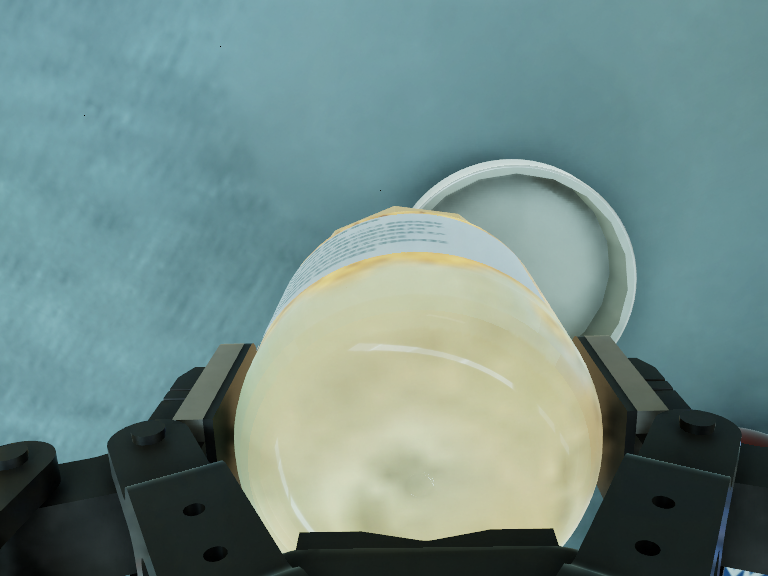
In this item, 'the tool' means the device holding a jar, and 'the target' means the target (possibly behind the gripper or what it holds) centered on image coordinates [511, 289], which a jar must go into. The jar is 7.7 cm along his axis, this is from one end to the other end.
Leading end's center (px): [410, 322]
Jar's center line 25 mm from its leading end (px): [412, 359]
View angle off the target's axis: 19°
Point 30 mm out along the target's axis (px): [528, 325]
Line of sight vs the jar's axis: 20°
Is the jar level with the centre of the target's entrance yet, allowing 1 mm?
No
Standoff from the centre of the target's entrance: 13.2 mm
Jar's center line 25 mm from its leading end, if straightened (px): [410, 358]
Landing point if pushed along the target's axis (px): [410, 306]
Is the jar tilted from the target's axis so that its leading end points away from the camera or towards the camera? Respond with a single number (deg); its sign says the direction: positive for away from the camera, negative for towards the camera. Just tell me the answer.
-1
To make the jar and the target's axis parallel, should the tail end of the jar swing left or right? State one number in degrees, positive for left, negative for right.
1
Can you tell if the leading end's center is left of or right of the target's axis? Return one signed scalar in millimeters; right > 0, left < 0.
-28.9
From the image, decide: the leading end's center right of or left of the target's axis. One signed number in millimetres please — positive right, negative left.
-28.9
